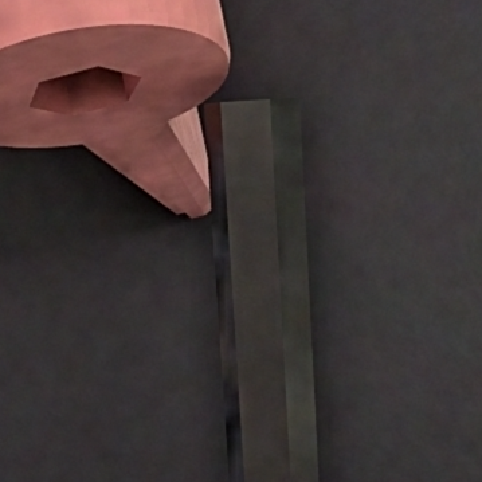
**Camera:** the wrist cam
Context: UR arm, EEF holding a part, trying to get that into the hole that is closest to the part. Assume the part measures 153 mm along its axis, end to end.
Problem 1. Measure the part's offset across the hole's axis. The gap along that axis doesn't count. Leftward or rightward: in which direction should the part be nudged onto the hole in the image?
Leftward
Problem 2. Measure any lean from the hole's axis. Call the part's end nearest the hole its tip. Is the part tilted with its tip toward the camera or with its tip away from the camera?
It's tilted 20° with its tip toward the camera.
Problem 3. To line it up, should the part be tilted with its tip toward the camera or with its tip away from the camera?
Tilt it 20° with its tip away from the camera.
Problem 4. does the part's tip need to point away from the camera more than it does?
yes
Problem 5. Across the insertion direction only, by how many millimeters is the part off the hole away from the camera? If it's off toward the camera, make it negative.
+1.6 mm
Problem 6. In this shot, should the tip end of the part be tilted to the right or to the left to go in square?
It should be tilted to the left.
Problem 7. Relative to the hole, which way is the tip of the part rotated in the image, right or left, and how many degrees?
Right, 8 degrees
